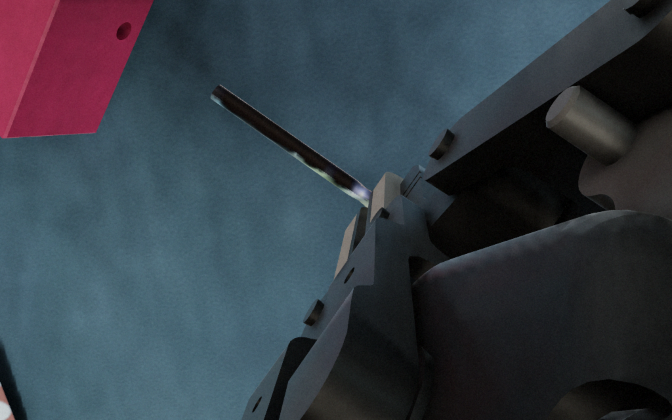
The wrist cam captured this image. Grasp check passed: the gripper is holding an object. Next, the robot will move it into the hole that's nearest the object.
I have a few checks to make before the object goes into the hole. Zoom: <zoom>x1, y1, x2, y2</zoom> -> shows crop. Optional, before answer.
<zoom>30, 0, 280, 250</zoom>
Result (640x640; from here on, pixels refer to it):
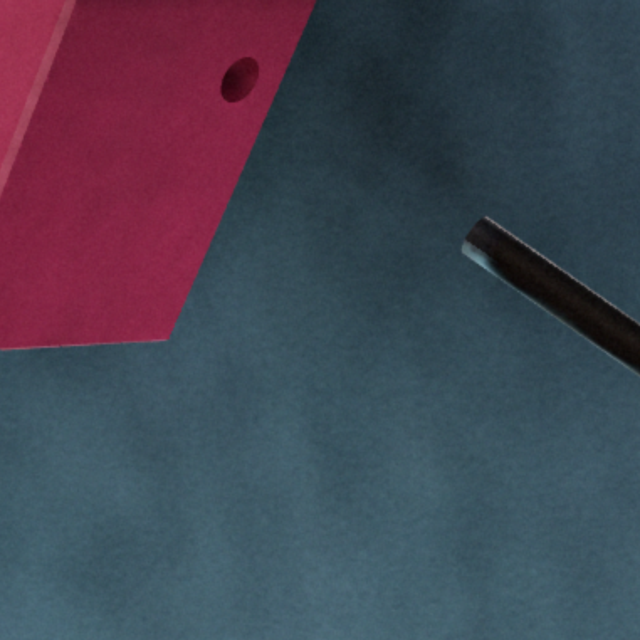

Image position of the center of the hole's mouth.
(240, 80)

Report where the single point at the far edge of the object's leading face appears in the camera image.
(480, 238)

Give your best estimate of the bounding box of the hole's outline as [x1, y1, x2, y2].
[220, 56, 259, 102]

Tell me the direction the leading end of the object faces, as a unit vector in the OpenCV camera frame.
[-0.82, -0.57, 0.04]

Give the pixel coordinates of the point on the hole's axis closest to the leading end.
(456, 231)

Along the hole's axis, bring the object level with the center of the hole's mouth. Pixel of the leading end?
(262, 85)

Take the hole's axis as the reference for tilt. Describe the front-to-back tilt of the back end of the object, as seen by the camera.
Leaning away from the camera

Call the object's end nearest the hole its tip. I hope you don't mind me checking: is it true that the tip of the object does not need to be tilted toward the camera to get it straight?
Yes

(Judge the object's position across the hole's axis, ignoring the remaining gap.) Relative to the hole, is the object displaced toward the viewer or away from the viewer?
Away from the viewer

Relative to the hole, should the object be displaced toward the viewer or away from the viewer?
Toward the viewer

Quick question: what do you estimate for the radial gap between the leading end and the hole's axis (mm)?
3.4 mm
